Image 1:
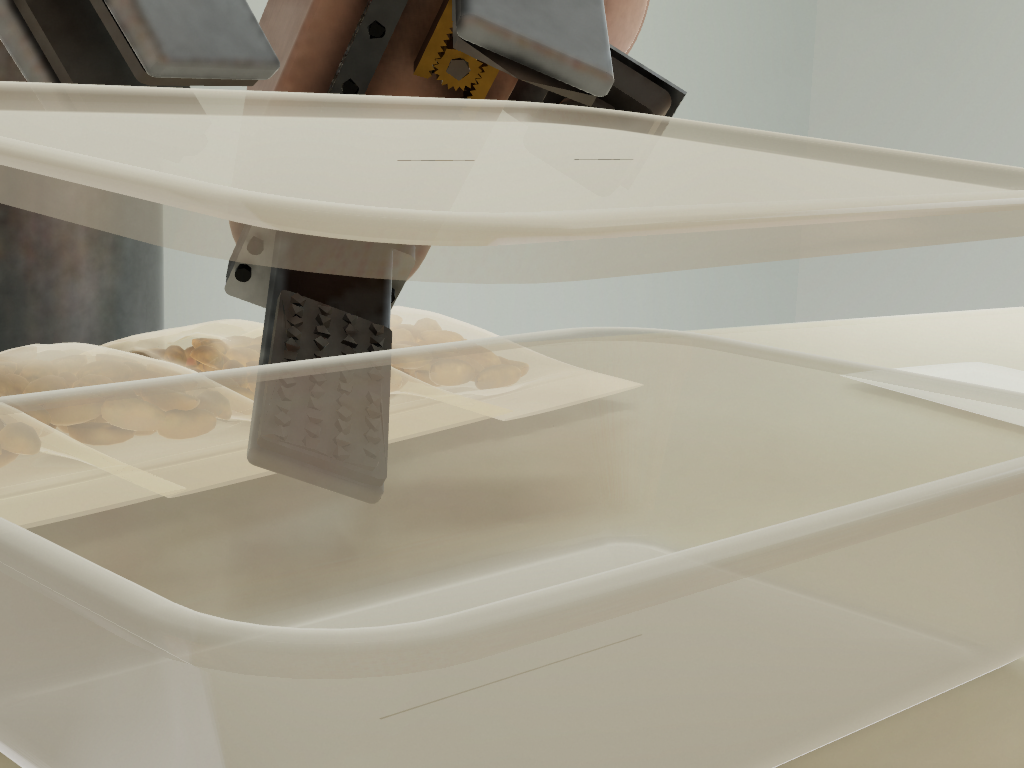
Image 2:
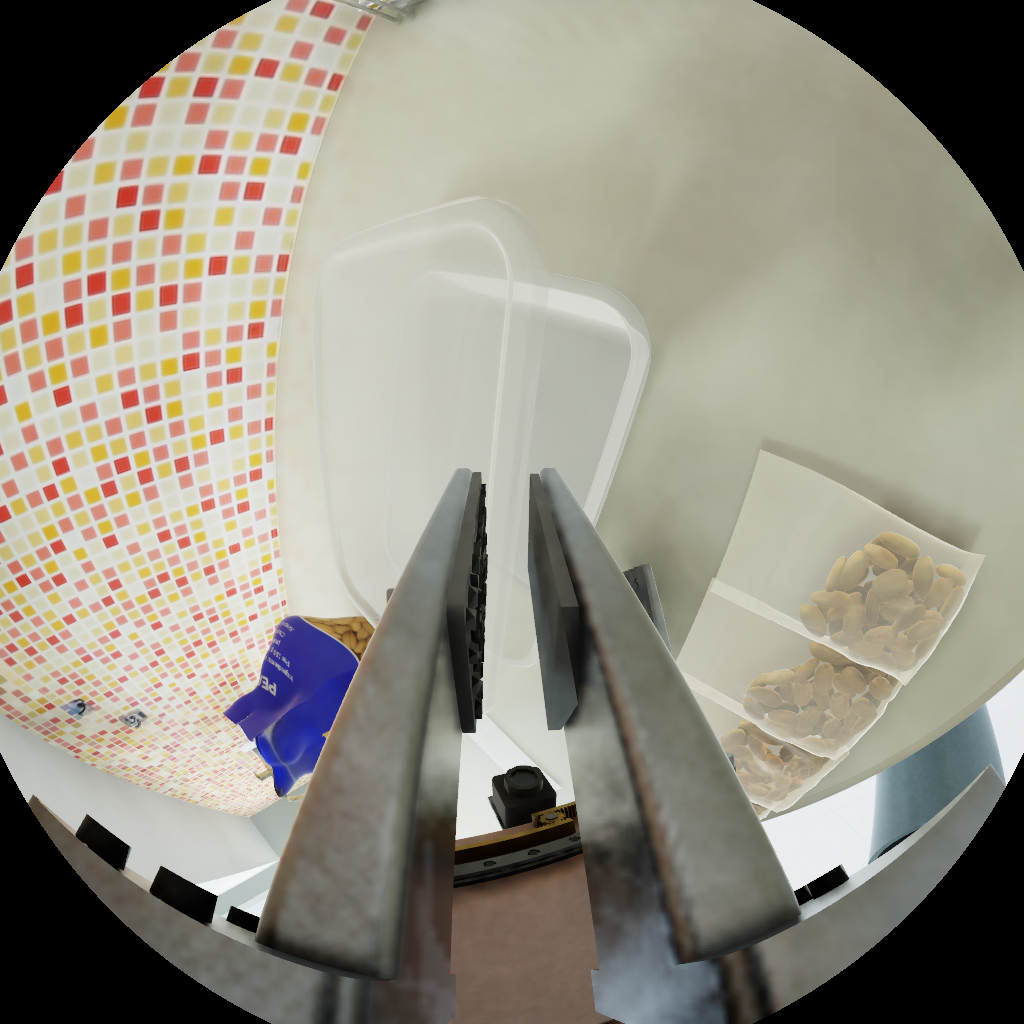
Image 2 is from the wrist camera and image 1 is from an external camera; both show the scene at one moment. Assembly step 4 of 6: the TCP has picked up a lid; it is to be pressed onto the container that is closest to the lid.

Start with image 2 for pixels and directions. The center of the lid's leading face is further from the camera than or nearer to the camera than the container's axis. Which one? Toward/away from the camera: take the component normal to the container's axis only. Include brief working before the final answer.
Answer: Image 2: leading end at [388, 480], container at [464, 478]
Image 1: leading end at [514, 171], container at [530, 422]
Let g be the gap along the axis, d the offset away from image 2's camera, and s the offset downward in image 2
s ≈ -8.1 mm
In image 2 it looks 25.3 mm out along the axis: 0.75 g + 0.66 d + 0.02 s = 25.3
In image 1 it looks -3.4 mm across the axis (right is positive): 0.99 d + 0.15 s = -3.4
Solving: g = 35.9 mm, d = -2.2 mm
Answer: nearer
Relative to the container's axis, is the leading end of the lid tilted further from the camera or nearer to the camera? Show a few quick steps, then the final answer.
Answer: If it were straight, the lid would be seen about 59° from end-on
It's seen about 63° from end-on
Its back end leans 63 - 59 = 4° further from the camera, so its leading end points nearer to the camera
Answer: nearer
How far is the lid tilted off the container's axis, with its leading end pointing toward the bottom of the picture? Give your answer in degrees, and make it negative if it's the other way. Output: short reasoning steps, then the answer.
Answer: Leading end at [388, 480]
10 mm back along its center line: [363, 488]
If it were straight, that would be at [364, 488]
The difference has a component of 0.6 px toward the top of the picture
At about 2.99 px/mm, that's 0.6 / 2.99 = 0.2 mm
Its back end leans asin(0.2 / 10) = 1° that way, so its leading end points toward the bottom of the picture
Answer: +1
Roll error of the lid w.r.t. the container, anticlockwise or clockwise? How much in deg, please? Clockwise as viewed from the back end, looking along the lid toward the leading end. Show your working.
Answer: Across its leading end, its midline runs from [396, 221] to [402, 647]
Matched to the container, that would run from [414, 217] to [391, 635]
So it's rolled about 6° anticlockwise
Answer: anticlockwise, 6 degrees
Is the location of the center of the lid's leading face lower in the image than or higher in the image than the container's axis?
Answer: higher
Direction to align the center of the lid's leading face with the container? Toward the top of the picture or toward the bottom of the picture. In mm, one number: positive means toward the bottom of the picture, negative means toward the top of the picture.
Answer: +8.1
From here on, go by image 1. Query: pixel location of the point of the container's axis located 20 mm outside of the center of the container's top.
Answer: [535, 283]
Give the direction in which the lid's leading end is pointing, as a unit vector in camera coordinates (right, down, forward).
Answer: [-0.10, 0.97, 0.23]
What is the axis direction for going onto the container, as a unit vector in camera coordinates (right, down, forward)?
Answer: [-0.03, 0.98, 0.20]
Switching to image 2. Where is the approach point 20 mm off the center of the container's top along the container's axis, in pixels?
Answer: [427, 491]
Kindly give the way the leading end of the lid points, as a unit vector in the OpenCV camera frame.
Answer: [0.68, -0.29, 0.68]
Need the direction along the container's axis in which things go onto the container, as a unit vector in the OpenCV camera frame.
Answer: [0.62, -0.31, 0.72]
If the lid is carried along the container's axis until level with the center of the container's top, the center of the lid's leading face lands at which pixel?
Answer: [461, 458]
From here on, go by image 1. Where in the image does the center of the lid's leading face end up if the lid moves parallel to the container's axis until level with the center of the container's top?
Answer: [505, 434]
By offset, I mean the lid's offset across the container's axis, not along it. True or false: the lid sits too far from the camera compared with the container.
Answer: False
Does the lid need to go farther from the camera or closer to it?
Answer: Farther from the camera, by 7.7 mm.
